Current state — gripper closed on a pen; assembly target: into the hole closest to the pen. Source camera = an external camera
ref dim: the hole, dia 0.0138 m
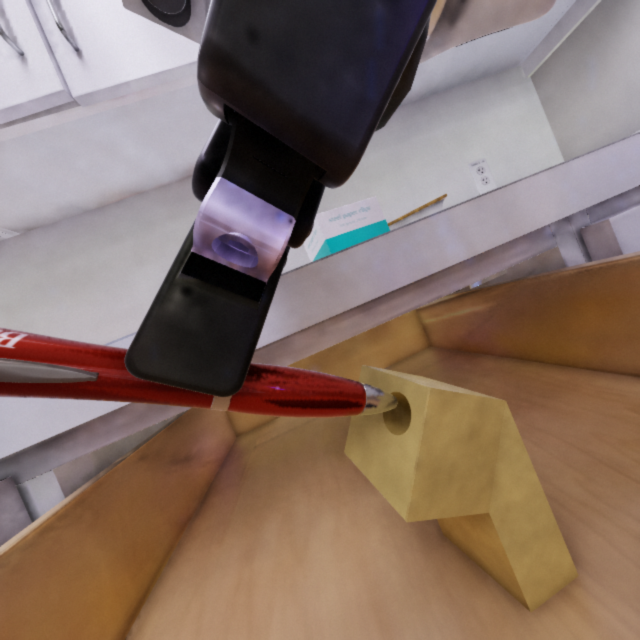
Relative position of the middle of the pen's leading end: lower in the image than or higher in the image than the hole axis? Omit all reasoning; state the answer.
Higher
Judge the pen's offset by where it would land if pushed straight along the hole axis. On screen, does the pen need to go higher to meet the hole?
No
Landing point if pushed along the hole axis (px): x=397, y=402
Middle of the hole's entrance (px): x=395, y=412
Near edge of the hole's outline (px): x=411, y=415
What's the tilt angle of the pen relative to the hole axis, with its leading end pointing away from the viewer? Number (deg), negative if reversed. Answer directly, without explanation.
0.6
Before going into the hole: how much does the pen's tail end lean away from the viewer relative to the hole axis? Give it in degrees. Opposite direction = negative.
-0.6
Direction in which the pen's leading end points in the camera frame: [0.90, 0.22, 0.39]
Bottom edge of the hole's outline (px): x=395, y=435
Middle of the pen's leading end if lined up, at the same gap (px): x=393, y=412
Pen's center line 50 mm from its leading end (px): x=242, y=386
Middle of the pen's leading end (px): x=394, y=402
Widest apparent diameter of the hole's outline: 44 px
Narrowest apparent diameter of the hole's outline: 28 px
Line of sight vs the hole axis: 47.6°
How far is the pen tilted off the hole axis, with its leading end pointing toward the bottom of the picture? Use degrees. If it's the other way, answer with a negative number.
-1.3
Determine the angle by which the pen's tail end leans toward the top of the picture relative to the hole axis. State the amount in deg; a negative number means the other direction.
-1.3
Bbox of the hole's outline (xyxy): [382, 391, 411, 435]
